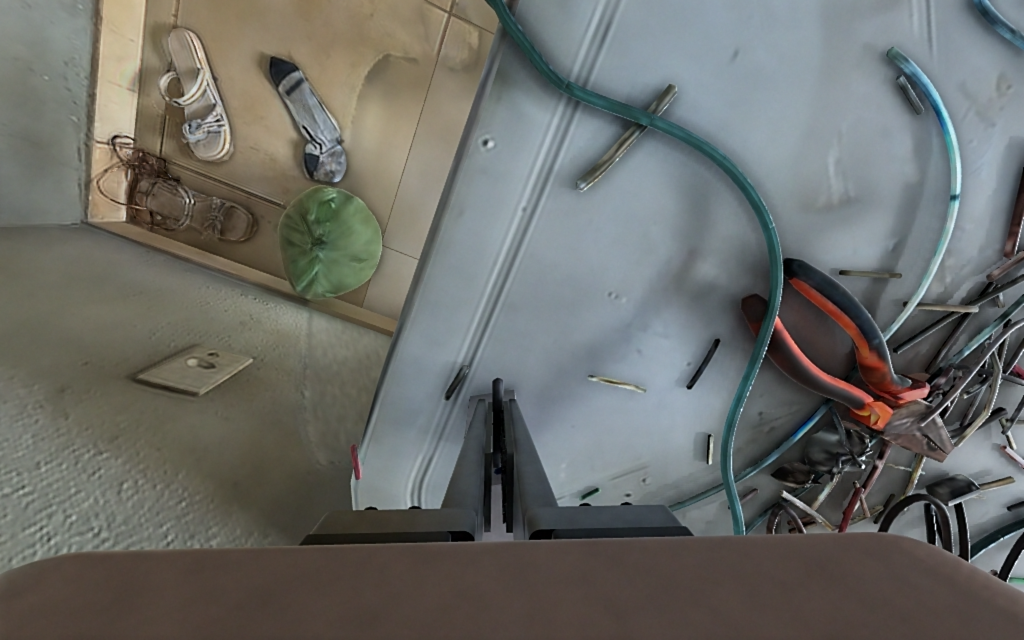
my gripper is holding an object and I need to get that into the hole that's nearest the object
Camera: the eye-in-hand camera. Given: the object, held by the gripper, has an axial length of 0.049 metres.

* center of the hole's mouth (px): (501, 469)
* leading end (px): (496, 468)
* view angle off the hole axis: 51°
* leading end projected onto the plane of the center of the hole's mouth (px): (496, 470)
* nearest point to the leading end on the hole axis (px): (501, 467)
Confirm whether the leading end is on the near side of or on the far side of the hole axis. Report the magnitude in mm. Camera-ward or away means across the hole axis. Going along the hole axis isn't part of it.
0.4 mm to the far side
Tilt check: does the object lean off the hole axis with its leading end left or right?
left
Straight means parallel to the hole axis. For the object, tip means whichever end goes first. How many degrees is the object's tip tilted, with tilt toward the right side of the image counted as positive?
-8°
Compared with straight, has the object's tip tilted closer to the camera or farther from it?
Farther from the camera.
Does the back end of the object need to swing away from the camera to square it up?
Yes
